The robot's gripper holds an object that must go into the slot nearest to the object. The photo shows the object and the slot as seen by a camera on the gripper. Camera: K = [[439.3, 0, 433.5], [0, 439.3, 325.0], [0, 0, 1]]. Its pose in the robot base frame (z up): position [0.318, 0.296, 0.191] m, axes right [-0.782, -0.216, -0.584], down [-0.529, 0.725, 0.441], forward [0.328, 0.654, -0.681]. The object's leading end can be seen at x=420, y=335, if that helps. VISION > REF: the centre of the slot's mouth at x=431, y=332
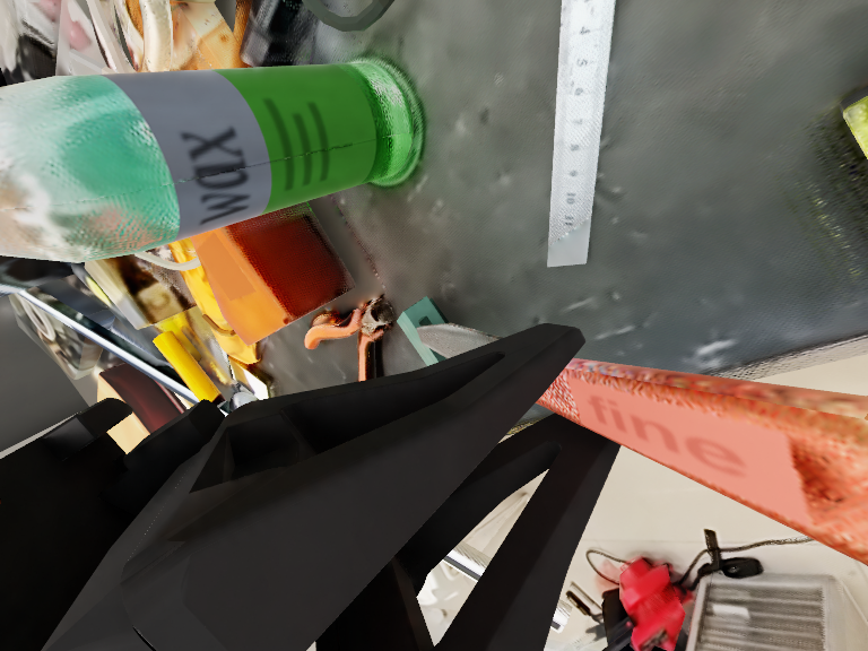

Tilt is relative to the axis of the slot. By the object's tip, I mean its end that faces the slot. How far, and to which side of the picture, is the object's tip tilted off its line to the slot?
8.4° to the left
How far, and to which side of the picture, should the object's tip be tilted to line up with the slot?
8.4° to the right
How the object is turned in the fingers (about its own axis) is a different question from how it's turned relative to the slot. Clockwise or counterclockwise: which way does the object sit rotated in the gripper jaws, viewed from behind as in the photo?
Clockwise
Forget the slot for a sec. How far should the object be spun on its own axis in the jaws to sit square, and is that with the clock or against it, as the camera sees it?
11.2 degrees against the clock
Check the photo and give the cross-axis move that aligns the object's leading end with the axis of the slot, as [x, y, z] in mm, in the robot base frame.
[-3.5, -1.8, -5.4]
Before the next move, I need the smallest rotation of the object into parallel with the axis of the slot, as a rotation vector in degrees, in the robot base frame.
[3, 6, 11]
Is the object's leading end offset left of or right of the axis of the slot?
left
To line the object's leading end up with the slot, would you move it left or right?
right
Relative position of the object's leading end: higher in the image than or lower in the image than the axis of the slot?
lower
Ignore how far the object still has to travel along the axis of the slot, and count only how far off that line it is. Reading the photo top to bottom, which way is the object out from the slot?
Toward the bottom
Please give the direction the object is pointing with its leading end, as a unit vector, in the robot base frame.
[0.59, 0.64, -0.49]
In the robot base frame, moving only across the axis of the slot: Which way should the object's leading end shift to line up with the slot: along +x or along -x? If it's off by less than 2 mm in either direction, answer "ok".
-x
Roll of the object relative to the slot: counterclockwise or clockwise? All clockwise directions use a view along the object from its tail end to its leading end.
clockwise
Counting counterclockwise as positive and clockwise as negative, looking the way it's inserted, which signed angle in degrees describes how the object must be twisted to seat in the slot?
10.3°
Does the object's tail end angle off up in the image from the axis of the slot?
no
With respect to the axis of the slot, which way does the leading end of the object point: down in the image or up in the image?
up
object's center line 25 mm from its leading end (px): x=436, y=340
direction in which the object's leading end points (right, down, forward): [-0.31, -0.06, 0.95]
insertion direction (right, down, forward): [-0.17, 0.12, 0.98]
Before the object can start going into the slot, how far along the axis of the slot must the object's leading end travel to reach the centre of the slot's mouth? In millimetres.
Hard to tell when looking along the axis: about 0 to 8 mm. A side view would help.
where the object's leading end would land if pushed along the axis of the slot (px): x=419, y=336
